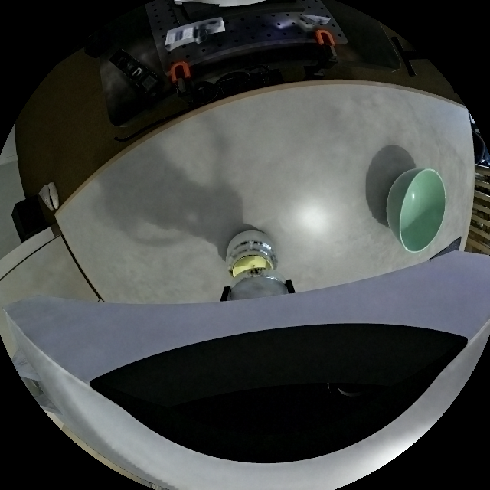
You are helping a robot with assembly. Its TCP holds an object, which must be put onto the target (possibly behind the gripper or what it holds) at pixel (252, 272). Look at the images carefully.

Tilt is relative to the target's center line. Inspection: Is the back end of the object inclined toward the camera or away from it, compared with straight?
The back end is inclined 11° away from the camera.
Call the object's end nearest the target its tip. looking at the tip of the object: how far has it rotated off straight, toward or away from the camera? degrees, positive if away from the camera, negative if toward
-11°
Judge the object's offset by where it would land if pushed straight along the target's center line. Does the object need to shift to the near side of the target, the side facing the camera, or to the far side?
far
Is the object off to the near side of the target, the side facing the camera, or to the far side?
near
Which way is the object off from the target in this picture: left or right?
right
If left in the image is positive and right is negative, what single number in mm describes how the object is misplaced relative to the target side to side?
-6.5 mm
